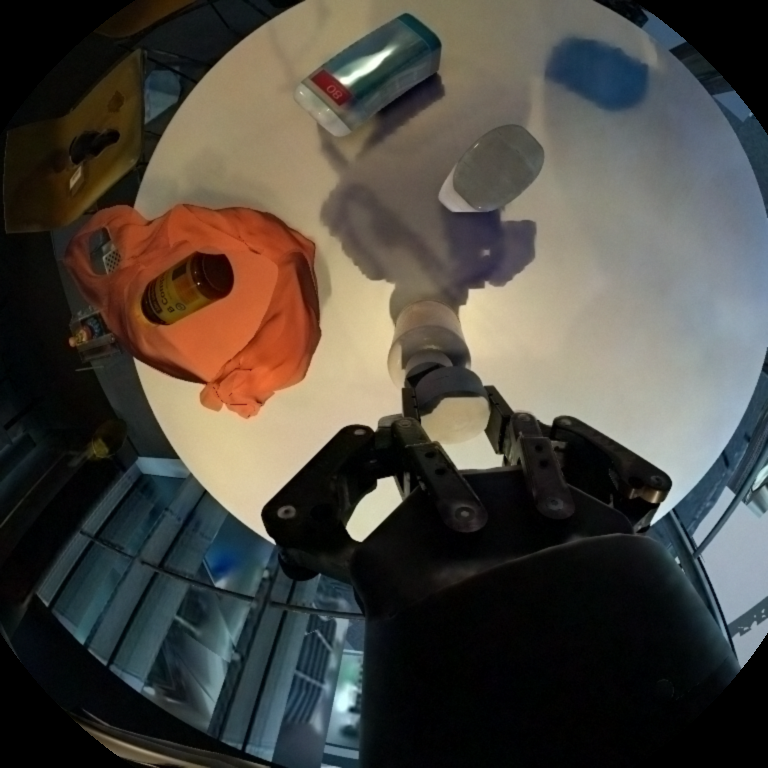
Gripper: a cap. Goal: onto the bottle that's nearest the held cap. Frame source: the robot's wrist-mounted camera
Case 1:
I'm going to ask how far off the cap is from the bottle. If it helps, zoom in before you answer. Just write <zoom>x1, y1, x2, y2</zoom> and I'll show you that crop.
<zoom>360, 310, 500, 450</zoom>
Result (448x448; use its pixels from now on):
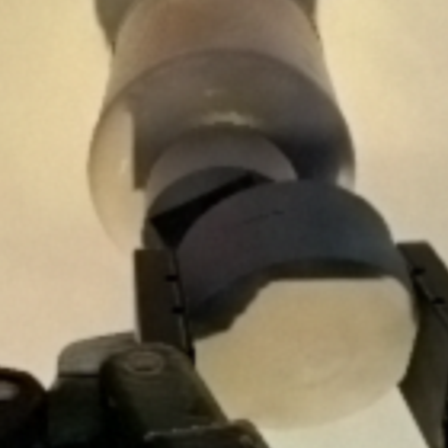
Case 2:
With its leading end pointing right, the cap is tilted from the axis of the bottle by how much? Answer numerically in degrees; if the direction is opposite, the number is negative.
-4.1
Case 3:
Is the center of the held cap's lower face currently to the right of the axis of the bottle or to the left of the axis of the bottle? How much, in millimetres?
Right, 10.4 mm
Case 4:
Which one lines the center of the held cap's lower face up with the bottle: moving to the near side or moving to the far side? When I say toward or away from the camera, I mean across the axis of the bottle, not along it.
Far side
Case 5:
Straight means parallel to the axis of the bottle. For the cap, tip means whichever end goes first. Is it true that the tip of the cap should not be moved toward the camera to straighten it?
Yes
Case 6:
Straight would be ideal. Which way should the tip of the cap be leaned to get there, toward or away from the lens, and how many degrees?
Away from the lens, 9.9°
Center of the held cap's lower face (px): [284, 270]
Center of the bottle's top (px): [224, 240]
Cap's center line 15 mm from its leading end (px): [297, 334]
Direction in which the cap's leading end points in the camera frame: [0.01, -0.64, 0.77]
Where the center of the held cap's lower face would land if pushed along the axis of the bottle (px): [277, 215]
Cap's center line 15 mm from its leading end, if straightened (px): [290, 322]
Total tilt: 10.7°
